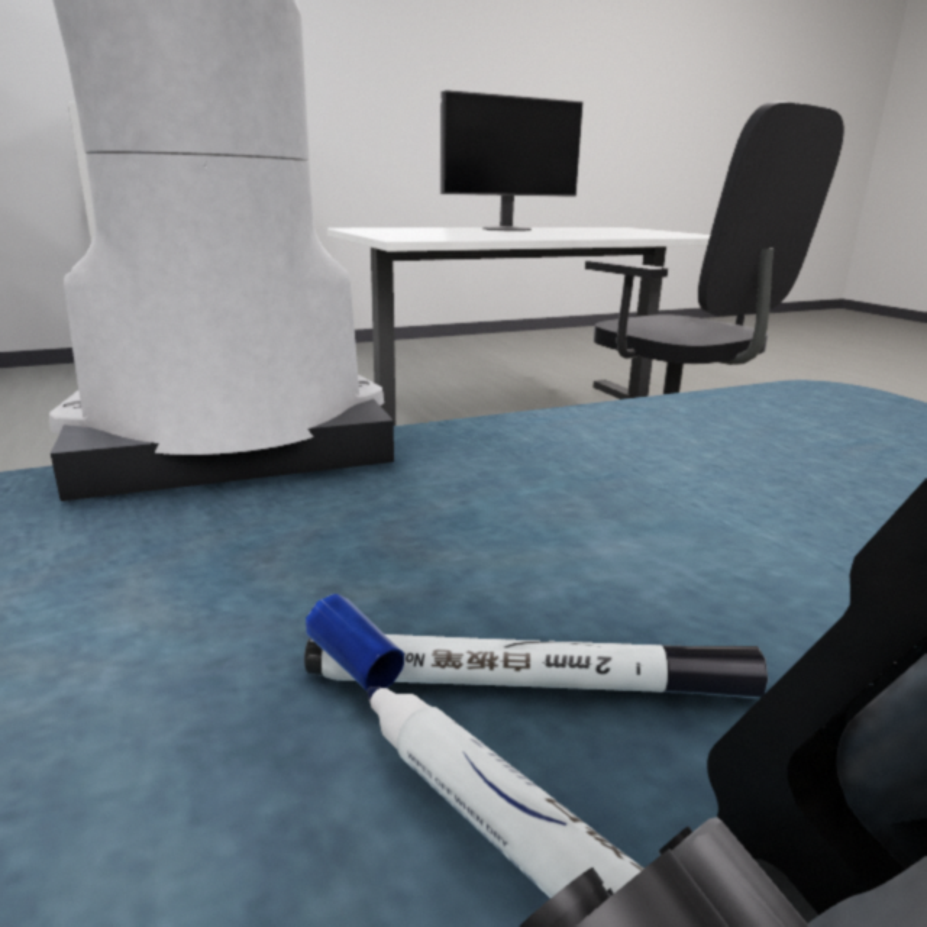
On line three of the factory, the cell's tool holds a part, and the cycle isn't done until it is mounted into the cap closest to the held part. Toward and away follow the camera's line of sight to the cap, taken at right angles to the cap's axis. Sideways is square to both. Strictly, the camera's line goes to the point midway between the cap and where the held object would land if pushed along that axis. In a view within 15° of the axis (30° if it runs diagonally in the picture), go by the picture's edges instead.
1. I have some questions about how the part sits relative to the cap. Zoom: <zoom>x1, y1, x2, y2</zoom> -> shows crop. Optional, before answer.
<zoom>300, 620, 460, 780</zoom>
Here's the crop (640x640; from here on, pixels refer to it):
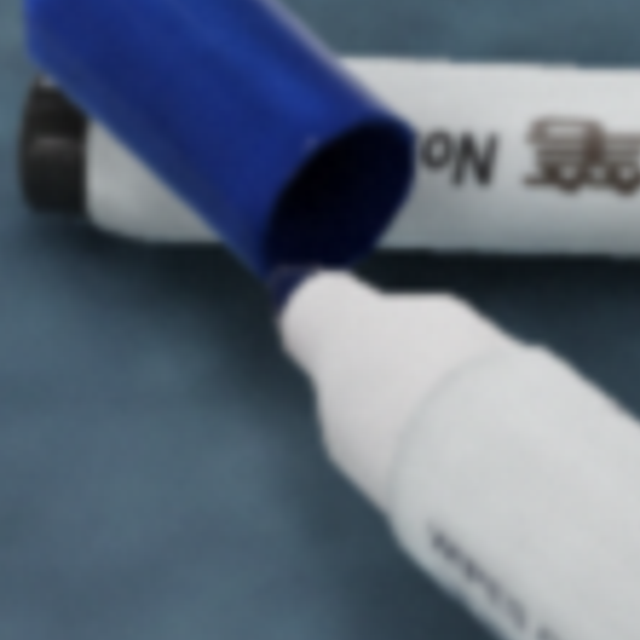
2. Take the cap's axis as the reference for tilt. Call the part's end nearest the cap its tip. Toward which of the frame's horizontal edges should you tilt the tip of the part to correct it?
Toward the top edge
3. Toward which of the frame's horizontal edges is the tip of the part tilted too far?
Toward the bottom edge
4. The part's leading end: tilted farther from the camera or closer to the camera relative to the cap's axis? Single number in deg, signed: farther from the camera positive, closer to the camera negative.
15
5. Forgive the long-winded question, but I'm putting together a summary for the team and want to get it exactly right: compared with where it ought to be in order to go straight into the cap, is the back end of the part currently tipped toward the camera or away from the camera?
Toward
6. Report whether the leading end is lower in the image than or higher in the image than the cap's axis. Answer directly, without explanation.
Lower
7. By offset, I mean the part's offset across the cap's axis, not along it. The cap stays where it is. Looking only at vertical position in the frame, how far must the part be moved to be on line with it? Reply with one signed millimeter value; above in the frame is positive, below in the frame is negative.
+6.6 mm
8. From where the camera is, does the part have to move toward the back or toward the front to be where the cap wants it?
back
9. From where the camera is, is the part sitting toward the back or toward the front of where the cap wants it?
front
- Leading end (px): [278, 278]
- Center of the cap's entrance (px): [339, 203]
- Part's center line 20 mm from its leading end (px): [431, 409]
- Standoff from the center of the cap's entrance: 2.4 mm
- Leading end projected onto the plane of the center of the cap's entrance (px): [258, 258]
